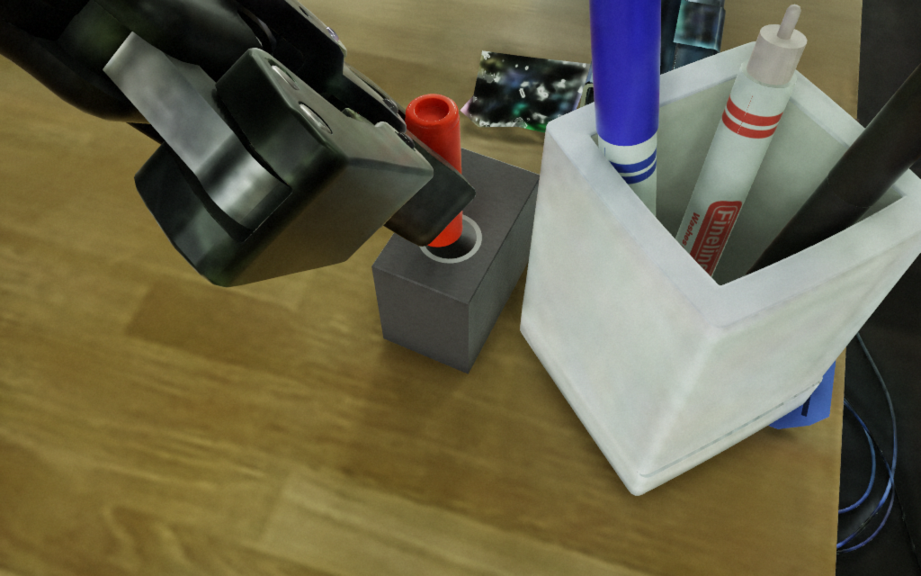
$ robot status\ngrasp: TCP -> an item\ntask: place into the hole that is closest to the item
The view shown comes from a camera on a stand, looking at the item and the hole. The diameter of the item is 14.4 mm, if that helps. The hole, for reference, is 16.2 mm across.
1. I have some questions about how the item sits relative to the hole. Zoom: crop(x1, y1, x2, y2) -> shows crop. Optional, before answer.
crop(320, 100, 580, 360)
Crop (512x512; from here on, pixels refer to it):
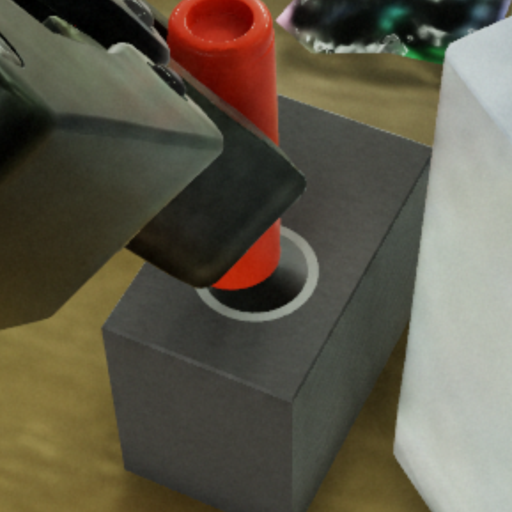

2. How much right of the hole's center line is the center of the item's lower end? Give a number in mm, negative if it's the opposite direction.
-3

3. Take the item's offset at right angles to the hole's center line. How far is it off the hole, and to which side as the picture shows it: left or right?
3 mm to the left

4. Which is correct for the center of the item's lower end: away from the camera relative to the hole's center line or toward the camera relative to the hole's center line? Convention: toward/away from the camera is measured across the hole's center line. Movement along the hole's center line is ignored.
Toward

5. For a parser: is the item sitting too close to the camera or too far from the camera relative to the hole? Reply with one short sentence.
It is too close to the camera.

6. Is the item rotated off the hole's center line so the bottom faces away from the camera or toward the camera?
Toward

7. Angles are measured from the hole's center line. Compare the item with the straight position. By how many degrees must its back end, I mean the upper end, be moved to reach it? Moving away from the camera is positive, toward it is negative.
-3°
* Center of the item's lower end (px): (232, 254)
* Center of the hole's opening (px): (255, 270)
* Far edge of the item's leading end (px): (231, 218)
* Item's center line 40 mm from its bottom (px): (221, 48)
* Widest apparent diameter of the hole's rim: 106 px
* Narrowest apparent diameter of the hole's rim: 83 px
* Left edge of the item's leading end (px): (184, 255)
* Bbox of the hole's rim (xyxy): [202, 229, 308, 312]
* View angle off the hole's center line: 38°
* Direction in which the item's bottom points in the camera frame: [0.01, 0.61, 0.79]
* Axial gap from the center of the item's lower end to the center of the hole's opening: 6 mm
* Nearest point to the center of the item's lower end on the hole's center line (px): (254, 245)
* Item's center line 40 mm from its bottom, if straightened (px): (224, 59)
